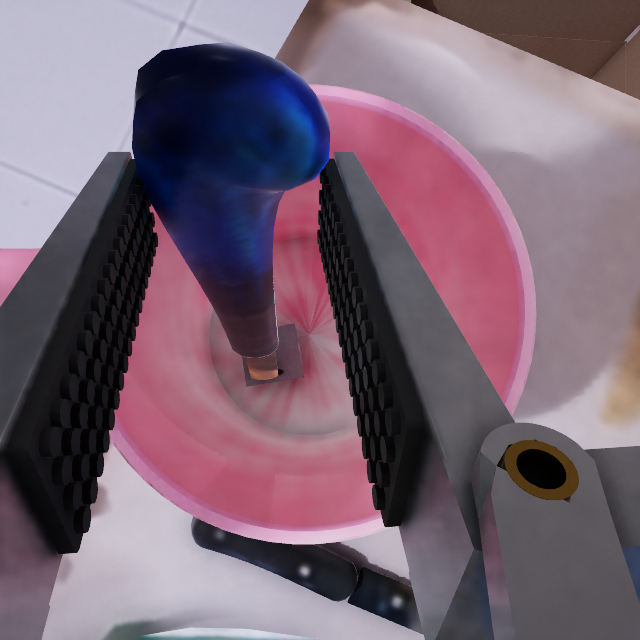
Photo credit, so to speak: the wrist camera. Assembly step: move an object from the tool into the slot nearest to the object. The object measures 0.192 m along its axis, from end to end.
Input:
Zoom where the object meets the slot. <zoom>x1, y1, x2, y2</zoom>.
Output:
<zoom>220, 330, 320, 430</zoom>
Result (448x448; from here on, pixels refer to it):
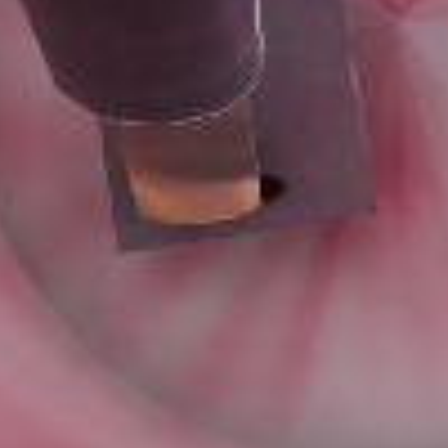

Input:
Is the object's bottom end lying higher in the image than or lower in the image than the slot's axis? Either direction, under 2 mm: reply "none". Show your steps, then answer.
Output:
Leading end at (202, 215), slot at (222, 190)
Gap along the axis ≈ 9.7 mm
Pushed straight in, it lands at (210, 214)
Its miss has a component of 23.8 px toward the bottom of the picture
Scale that way ≈ 8.92 px/mm
Offset = 23.8 / 8.92 = 2.7 mm
=> lower

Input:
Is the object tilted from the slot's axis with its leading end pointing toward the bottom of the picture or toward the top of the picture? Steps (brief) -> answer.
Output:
Leading end at (202, 215)
50 mm back along its center line: (170, 69)
If it were straight, that would be at (152, 219)
The difference has a component of 149.6 px toward the top of the picture
At about 11.35 px/mm, that's 149.6 / 11.35 = 13.2 mm
Its tail end leans asin(13.2 / 50) = 15° that way, so its leading end points toward the bottom of the picture
=> down

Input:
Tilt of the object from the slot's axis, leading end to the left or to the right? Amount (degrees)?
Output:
left, 1°
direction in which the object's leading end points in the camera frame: [-0.04, 0.36, 0.93]
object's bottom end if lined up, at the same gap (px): (215, 190)
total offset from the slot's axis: 3.0 mm
